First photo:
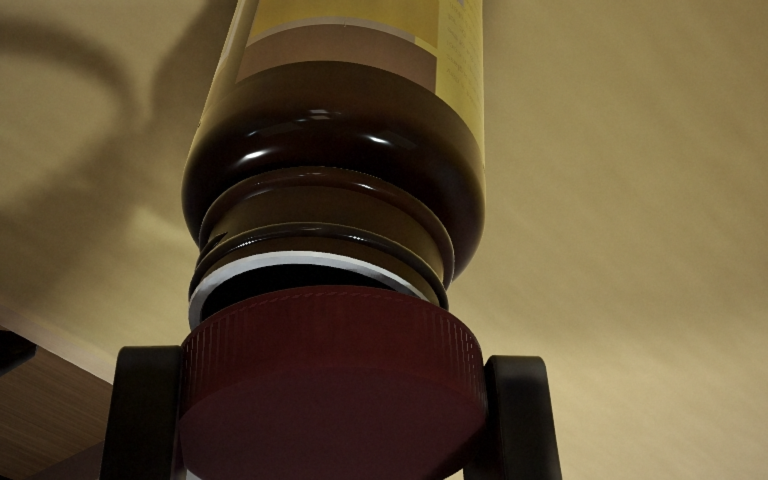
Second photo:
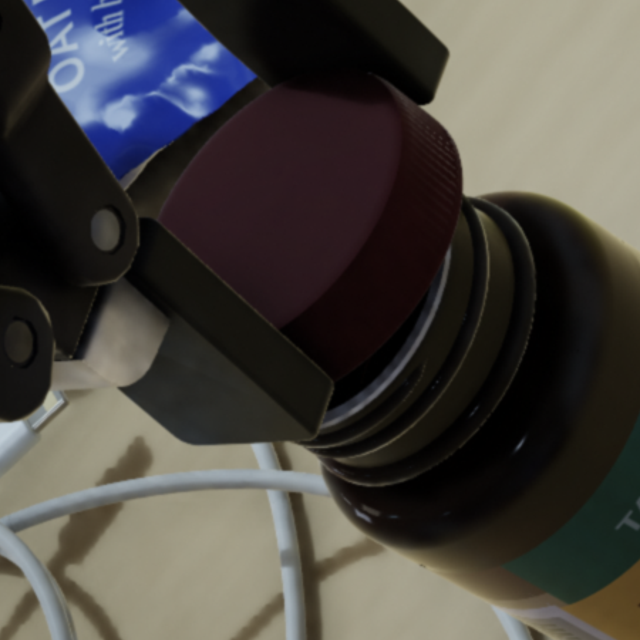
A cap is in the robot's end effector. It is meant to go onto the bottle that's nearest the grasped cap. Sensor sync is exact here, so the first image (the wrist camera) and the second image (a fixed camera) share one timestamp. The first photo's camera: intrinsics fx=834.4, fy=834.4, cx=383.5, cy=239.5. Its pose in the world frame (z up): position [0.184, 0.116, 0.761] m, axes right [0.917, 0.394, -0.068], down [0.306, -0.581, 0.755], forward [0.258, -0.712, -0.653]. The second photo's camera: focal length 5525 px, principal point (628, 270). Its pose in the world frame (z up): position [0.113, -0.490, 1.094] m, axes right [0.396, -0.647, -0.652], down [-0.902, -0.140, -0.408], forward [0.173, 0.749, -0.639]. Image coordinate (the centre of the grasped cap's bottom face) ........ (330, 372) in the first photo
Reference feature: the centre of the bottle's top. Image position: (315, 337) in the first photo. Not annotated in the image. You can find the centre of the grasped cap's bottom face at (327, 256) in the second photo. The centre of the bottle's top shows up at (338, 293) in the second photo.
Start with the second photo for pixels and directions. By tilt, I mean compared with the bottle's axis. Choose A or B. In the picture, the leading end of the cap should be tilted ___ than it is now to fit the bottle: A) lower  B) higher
B
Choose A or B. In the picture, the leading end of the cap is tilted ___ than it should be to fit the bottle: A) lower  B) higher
A
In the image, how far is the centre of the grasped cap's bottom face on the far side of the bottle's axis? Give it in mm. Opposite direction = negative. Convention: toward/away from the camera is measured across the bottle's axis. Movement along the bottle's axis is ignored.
-0.3
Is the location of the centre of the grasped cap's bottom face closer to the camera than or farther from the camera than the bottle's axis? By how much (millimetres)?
0.3 mm closer
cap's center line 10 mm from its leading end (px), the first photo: (331, 441)
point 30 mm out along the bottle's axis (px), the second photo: (159, 187)
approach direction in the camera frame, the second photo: [0.65, 0.41, 0.64]
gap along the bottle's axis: 4.3 mm
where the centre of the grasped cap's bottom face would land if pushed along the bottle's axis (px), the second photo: (352, 271)
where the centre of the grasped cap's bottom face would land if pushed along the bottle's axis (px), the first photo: (333, 346)
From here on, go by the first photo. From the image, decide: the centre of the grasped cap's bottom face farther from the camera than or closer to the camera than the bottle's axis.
farther
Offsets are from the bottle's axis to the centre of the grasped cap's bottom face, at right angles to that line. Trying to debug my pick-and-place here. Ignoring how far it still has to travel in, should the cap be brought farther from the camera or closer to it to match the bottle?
Closer
